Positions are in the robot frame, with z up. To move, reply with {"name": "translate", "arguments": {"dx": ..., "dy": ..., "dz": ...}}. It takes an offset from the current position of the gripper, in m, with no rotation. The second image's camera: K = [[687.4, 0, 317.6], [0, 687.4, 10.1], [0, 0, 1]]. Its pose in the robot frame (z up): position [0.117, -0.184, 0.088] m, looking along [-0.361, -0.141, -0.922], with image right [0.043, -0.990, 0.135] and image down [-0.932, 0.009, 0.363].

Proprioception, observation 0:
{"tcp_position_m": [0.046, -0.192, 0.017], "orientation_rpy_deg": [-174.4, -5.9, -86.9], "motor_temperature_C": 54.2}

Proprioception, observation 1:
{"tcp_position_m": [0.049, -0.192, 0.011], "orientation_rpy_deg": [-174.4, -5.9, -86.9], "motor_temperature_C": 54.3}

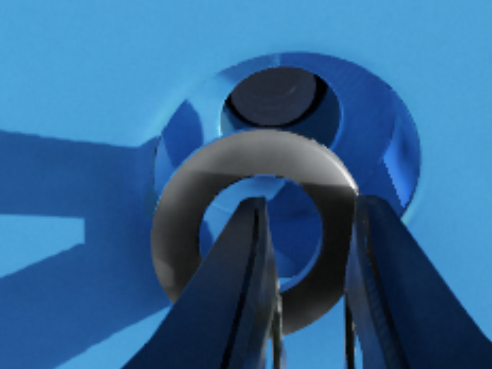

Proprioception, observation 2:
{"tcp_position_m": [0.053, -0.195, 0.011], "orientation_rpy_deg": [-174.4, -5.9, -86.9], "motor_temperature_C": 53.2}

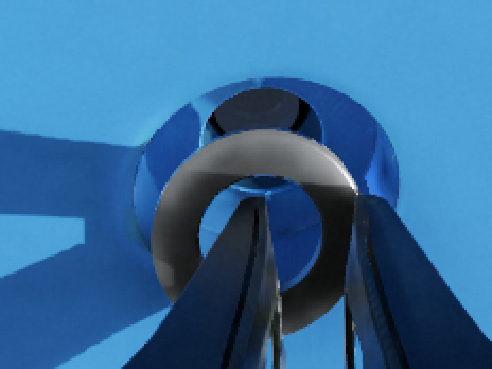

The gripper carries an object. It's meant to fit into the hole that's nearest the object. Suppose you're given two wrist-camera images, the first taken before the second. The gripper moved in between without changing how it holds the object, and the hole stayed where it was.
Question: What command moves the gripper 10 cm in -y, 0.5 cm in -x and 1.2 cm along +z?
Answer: {"name": "translate", "arguments": {"dx": -0.005, "dy": -0.100, "dz": 0.012}}

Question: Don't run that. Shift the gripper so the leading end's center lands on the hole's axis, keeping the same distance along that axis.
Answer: {"name": "translate", "arguments": {"dx": 0.000, "dy": -0.002, "dz": 0.000}}

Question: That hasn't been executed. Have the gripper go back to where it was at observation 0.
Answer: {"name": "translate", "arguments": {"dx": -0.007, "dy": 0.003, "dz": 0.006}}
